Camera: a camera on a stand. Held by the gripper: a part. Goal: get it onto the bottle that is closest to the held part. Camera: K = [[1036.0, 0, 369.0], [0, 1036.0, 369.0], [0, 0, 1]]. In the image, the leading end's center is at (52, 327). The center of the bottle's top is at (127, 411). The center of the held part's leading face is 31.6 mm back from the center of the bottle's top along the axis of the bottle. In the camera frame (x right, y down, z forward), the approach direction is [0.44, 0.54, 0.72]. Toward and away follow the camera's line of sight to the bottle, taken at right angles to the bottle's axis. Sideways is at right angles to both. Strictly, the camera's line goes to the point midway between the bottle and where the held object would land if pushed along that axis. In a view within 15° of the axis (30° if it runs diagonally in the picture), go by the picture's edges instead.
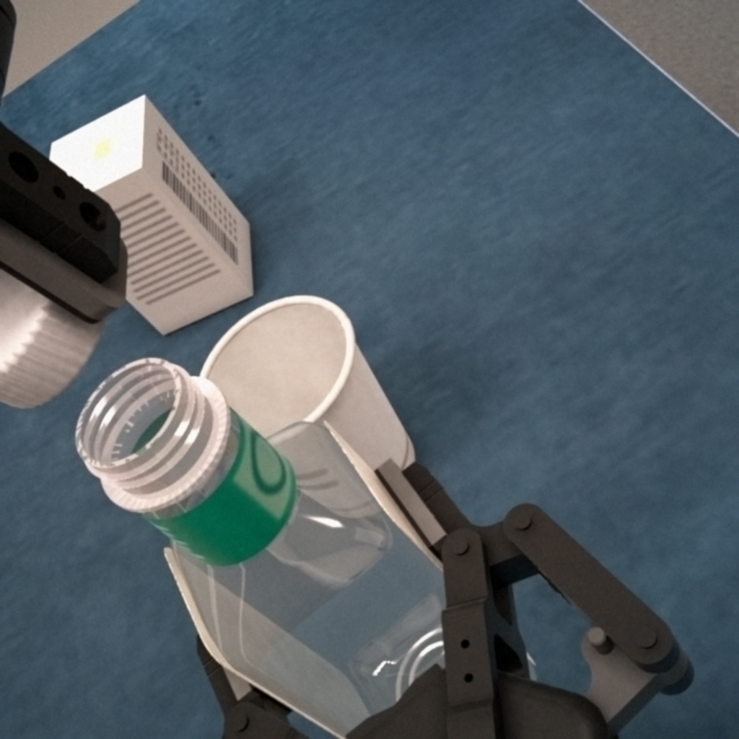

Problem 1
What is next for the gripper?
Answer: Swing the part's back end 14° toward the top of the picture, pivoting on its leading end. Shift the part 3 mm toward the bottom of the picture and 2 mm away from the viewer. Then push it straight on.
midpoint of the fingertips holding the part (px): (22, 320)
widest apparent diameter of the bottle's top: 130 px
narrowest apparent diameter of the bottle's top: 80 px
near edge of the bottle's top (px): (159, 438)
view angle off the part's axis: 60°
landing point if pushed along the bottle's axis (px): (141, 404)
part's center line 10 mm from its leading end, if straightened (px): (21, 300)
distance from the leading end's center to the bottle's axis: 4 mm
